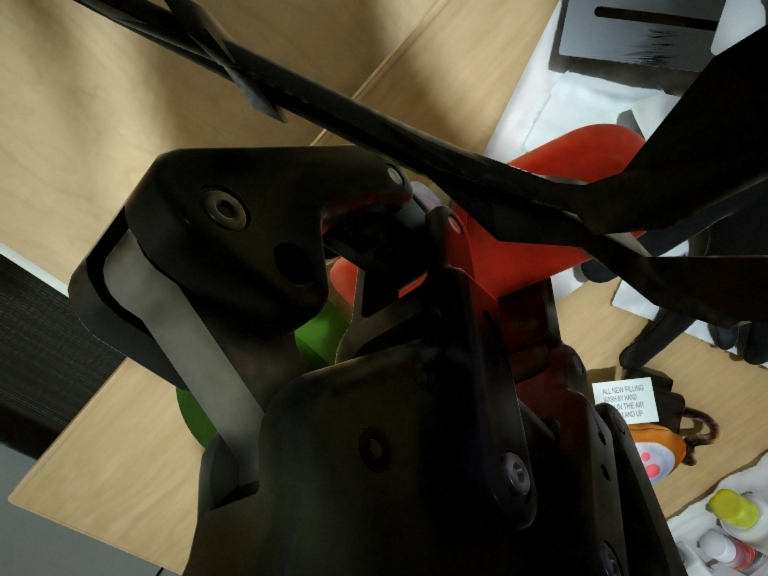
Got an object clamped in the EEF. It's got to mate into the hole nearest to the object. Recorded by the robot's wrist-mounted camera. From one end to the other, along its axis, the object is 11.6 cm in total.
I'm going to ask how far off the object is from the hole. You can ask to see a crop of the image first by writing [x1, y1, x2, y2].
[220, 30, 610, 420]
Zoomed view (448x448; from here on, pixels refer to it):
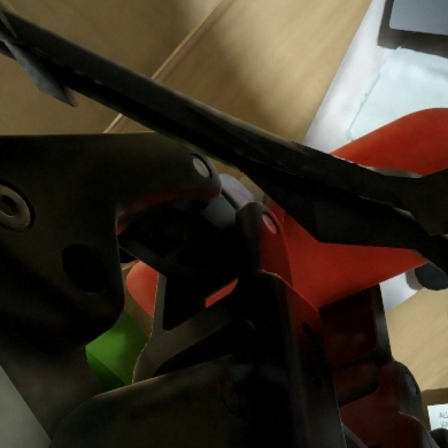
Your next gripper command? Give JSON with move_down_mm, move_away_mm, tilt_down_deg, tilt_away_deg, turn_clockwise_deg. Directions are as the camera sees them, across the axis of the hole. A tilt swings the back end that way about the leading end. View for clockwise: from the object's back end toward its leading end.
{"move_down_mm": 14.2, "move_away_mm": -27.4, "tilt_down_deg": -1, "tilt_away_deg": 4, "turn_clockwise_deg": 0}
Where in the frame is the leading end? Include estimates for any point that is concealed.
(168, 307)
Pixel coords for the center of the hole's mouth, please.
(87, 384)
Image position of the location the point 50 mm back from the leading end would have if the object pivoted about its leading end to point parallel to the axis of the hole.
(273, 255)
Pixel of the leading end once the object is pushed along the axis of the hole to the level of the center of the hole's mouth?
(124, 328)
